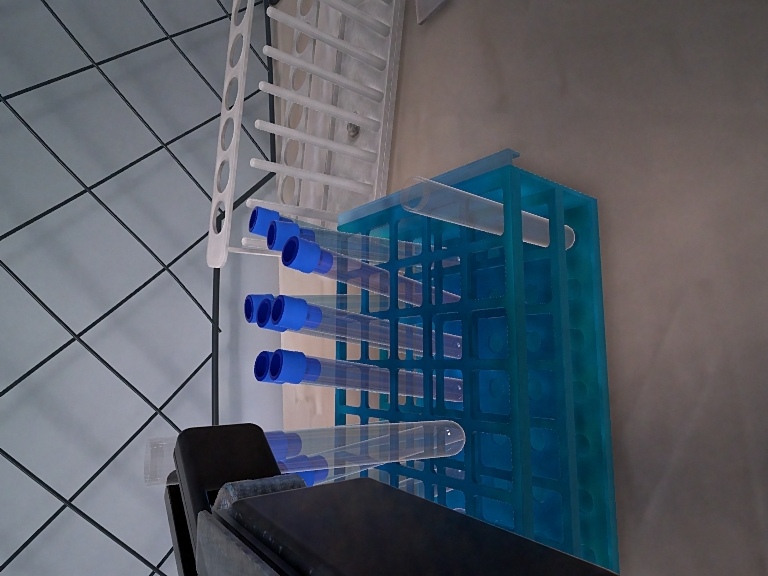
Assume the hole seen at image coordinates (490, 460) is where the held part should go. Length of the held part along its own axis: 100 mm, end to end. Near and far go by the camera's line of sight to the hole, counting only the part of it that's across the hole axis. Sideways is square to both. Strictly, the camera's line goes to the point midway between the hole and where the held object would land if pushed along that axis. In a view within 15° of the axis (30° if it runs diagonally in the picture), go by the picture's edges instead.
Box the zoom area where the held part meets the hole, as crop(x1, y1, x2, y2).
crop(360, 320, 560, 520)
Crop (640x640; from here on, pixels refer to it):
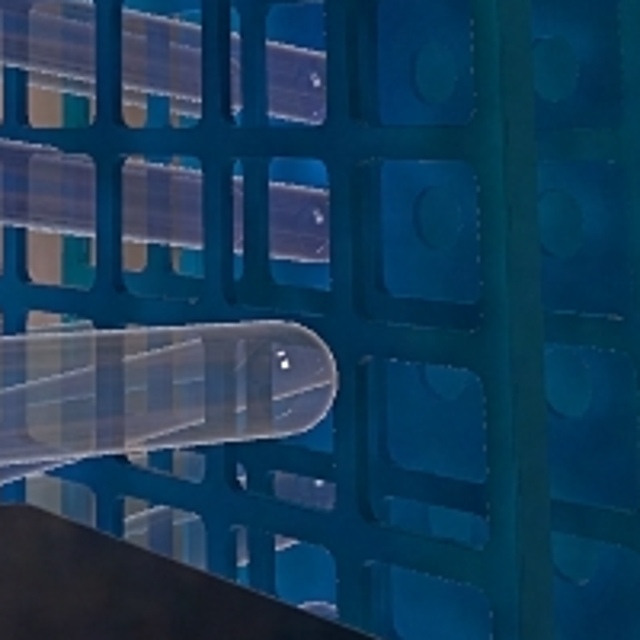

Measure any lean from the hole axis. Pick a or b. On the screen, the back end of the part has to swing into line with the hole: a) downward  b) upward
a

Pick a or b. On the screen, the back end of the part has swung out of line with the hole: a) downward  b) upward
b

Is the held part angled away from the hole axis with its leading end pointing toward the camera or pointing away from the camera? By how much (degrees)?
toward, 8 degrees

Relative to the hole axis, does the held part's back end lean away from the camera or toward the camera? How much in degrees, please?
away, 8 degrees

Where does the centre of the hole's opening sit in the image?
(418, 449)

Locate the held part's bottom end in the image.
(324, 374)

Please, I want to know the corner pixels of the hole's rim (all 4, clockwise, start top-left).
(353, 353), (482, 372), (488, 554), (357, 521)

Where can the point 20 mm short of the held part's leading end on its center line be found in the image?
(172, 386)

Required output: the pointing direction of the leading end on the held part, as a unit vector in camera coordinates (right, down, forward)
[0.85, 0.09, 0.51]

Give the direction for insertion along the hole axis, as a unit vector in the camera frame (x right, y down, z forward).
[0.77, 0.09, 0.63]

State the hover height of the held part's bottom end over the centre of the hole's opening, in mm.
13 mm

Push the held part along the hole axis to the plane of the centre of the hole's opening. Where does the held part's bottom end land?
(400, 363)

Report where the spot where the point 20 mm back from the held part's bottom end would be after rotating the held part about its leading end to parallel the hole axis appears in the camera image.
(190, 393)
